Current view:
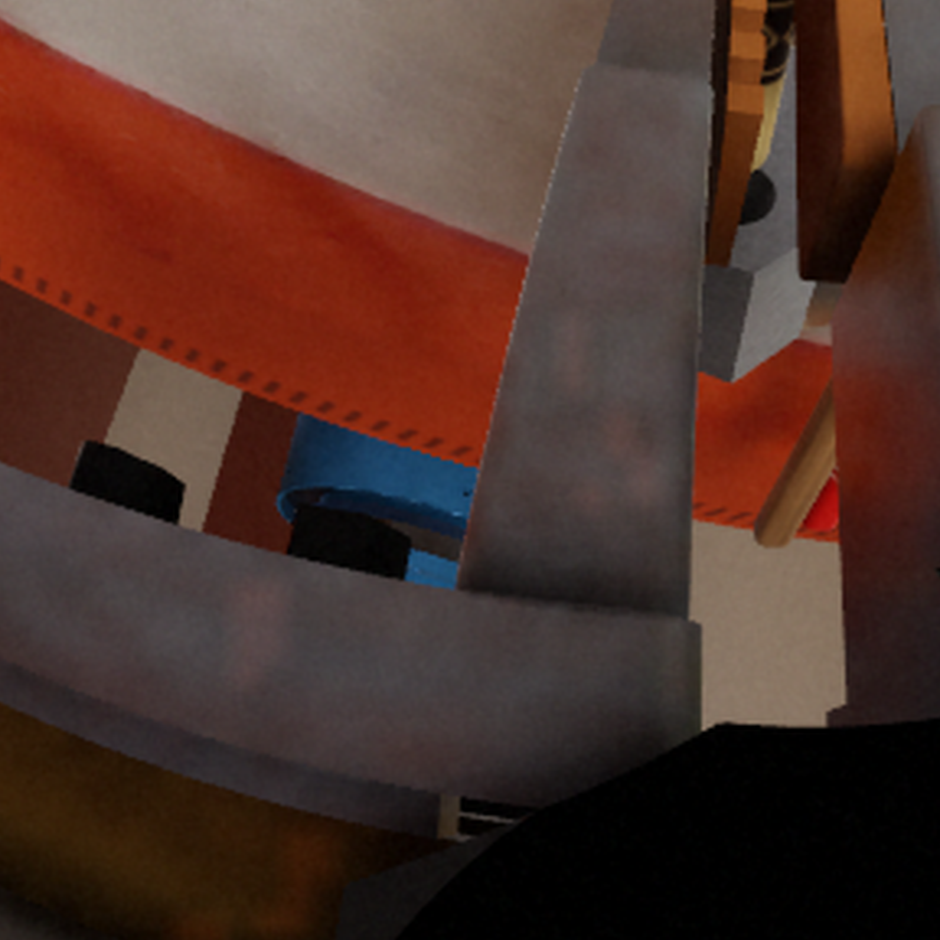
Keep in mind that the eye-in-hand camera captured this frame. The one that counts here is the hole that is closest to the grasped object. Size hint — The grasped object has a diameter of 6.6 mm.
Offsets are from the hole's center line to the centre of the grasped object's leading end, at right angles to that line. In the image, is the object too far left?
Yes
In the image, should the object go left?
No
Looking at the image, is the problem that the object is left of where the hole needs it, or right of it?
It's left of it.
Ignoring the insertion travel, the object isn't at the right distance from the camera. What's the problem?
It's too far from the camera.
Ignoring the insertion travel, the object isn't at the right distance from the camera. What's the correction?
Bring it closer to the camera.
